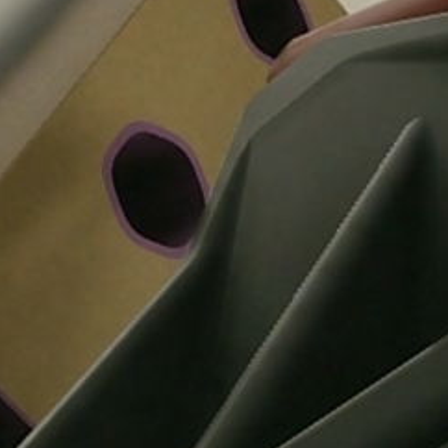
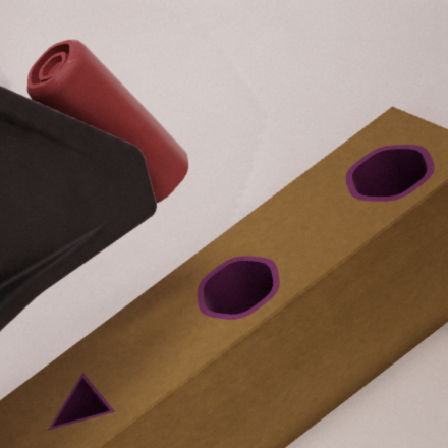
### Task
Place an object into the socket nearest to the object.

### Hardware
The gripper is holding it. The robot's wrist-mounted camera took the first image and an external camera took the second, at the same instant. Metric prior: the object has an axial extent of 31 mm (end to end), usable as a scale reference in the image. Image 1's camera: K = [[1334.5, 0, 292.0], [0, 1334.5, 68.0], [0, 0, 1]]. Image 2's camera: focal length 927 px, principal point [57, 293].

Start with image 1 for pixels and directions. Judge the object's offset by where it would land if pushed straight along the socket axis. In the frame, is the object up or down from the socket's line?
It's up from the line in the frame.
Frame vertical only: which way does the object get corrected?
Toward the bottom
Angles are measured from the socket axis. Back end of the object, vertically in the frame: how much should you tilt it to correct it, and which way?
3°, up
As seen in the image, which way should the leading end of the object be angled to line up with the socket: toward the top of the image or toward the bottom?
bottom
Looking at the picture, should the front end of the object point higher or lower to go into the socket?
lower
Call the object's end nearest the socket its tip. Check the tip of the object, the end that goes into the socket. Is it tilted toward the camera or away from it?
Away from it
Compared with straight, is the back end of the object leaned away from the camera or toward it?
Toward the camera
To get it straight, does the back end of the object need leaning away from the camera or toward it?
Away from the camera
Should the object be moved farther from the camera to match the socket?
Yes
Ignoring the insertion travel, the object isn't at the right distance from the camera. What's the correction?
Move it farther from the camera.
